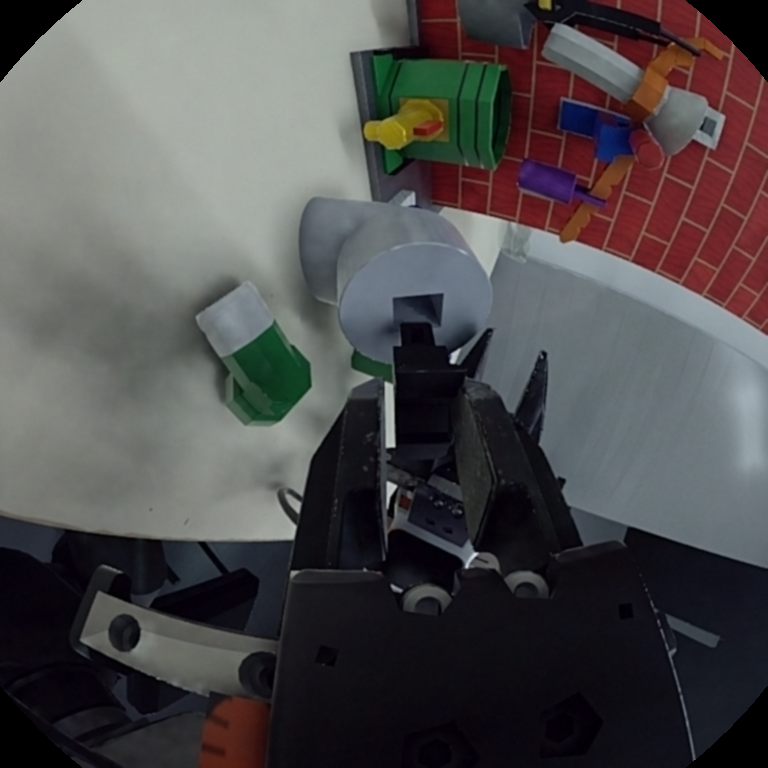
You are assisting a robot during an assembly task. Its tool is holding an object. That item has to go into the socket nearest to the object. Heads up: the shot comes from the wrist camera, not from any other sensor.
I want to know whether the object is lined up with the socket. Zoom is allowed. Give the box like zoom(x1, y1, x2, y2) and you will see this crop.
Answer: zoom(280, 260, 500, 480)
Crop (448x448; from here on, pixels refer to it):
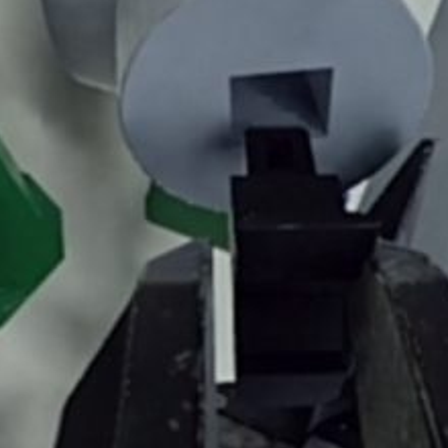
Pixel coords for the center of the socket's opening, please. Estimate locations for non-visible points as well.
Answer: (281, 108)
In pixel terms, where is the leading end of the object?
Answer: (274, 142)
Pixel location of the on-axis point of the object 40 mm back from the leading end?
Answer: (294, 312)
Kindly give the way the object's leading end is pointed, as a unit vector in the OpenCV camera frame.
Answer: [-0.01, -0.74, 0.67]
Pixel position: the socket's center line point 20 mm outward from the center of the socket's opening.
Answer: (303, 183)
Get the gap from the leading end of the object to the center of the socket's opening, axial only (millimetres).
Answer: 4 mm
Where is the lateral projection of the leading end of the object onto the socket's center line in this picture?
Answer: (284, 120)
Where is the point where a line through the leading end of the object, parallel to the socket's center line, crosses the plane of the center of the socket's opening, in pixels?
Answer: (270, 129)
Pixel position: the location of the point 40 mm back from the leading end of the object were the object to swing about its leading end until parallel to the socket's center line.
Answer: (319, 319)
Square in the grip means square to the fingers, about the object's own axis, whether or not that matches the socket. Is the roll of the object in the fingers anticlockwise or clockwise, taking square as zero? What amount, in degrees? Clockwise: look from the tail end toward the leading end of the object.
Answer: clockwise, 1 degree
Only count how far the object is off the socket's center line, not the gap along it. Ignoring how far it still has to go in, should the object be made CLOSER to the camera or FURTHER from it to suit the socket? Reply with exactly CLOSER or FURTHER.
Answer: CLOSER
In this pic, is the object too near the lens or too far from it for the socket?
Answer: Too far
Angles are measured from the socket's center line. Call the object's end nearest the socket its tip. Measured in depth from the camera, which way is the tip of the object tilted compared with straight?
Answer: Away from the camera
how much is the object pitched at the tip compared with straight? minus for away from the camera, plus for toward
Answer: -5°
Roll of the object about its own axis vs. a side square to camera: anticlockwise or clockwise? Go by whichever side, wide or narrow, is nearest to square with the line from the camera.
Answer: clockwise
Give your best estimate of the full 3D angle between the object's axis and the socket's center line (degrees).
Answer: 7 degrees
